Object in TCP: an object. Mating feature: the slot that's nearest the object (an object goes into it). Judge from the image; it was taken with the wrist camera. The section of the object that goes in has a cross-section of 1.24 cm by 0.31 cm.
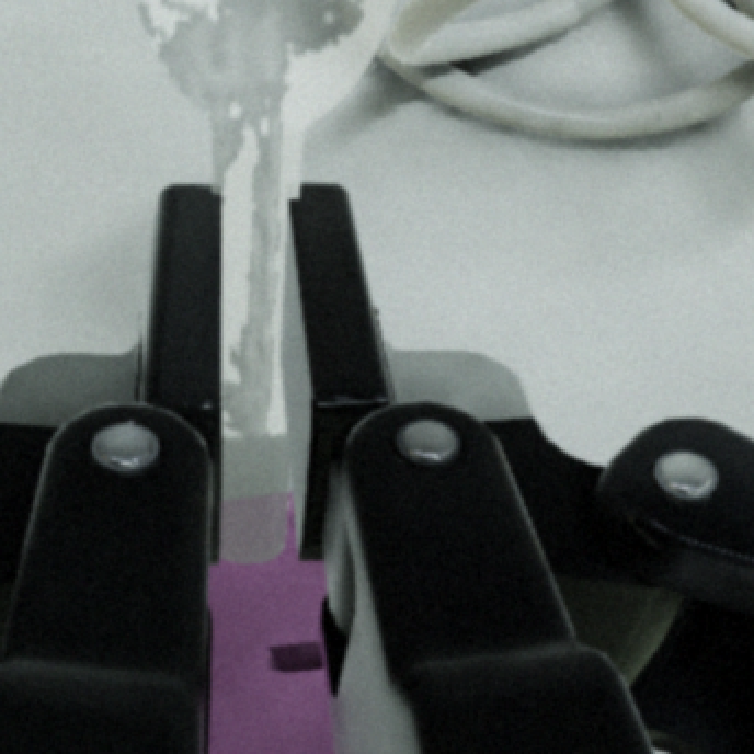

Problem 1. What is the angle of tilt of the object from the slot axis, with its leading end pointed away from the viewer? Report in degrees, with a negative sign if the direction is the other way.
4
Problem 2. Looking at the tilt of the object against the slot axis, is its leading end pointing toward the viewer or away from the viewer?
Away
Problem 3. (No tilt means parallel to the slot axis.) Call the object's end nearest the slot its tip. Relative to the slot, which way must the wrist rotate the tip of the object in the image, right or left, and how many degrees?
Right, 13 degrees
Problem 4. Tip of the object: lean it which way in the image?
Right
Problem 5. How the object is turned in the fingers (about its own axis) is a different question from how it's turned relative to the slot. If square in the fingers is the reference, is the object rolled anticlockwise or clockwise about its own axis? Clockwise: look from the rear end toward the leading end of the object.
Clockwise
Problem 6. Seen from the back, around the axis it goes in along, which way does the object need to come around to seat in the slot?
Counterclockwise
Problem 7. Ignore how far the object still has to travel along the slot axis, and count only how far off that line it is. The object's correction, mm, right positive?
5.1 mm
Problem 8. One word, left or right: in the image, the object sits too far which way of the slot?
left
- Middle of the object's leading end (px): [241, 558]
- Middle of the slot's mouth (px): [312, 655]
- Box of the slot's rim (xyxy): [268, 637, 357, 672]
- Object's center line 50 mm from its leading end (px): [253, 320]
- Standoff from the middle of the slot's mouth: 34.6 mm
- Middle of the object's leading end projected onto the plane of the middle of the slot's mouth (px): [282, 659]
